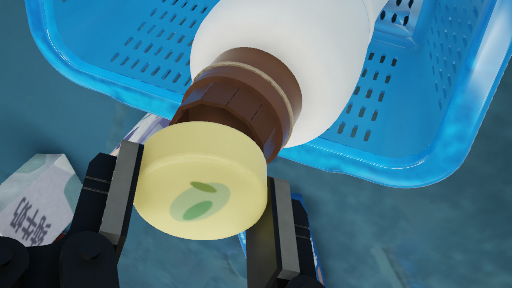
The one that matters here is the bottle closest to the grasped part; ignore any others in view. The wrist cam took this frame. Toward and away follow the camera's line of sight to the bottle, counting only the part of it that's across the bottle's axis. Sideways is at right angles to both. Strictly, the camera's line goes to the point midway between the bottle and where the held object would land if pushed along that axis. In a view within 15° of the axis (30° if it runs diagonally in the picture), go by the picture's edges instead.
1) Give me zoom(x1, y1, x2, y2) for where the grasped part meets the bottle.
zoom(100, 70, 290, 260)
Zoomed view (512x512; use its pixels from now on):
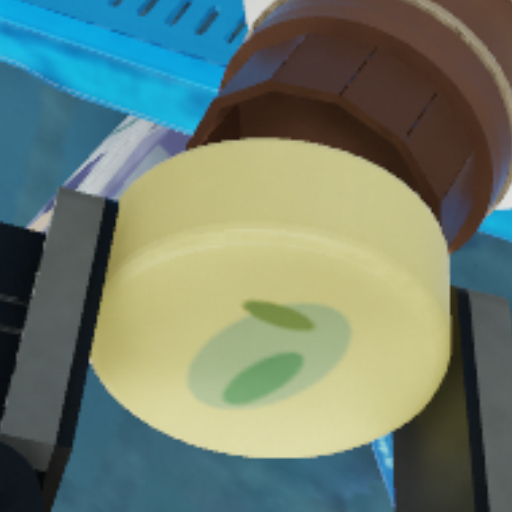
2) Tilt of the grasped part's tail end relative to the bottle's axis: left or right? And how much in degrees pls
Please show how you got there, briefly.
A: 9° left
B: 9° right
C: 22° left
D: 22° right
Leading end at [277, 257]
10 mm back along its center line: [271, 323]
If it were straight, that would be at [238, 310]
The difference has a component of 34.0 px right
At about 8.96 px/mm, that's 34.0 / 8.96 = 3.8 mm
Its tail end leans asin(3.8 / 10) = 22° that way, so its leading end points left
Answer: D
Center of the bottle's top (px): [312, 203]
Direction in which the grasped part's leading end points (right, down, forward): [0.00, -0.71, 0.70]
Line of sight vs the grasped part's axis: 48°
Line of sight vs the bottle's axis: 44°
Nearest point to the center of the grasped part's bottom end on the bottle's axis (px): [273, 256]
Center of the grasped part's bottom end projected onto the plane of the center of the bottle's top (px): [315, 204]
